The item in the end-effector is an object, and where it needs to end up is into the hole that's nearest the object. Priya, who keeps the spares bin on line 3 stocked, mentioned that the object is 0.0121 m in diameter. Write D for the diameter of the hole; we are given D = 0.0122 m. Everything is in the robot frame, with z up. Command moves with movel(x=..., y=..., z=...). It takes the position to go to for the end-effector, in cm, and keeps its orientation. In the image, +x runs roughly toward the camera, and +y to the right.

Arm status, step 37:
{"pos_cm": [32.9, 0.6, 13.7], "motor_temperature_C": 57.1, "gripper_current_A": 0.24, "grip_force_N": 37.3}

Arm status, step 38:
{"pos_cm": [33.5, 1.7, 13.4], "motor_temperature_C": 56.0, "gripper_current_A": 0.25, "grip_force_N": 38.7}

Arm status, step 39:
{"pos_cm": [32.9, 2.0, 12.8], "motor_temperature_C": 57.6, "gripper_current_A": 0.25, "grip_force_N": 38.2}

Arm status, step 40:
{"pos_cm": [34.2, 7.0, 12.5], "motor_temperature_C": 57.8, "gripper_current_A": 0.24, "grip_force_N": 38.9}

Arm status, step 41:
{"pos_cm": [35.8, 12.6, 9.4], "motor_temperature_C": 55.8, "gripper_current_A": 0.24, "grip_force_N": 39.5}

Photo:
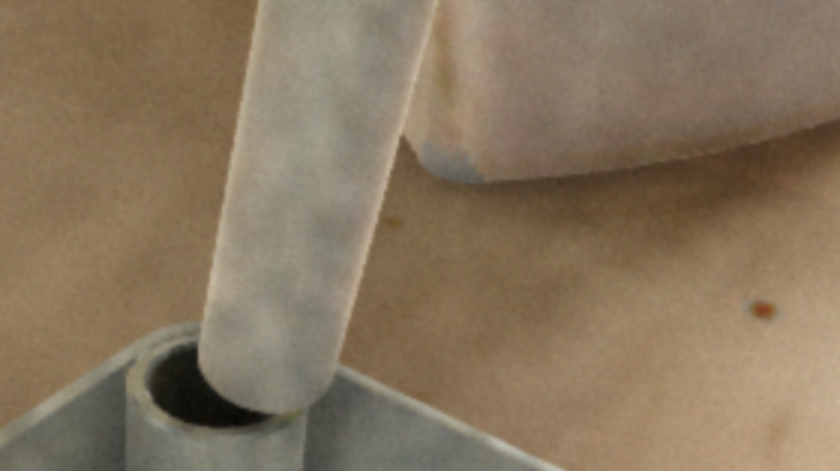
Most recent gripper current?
0.24 A
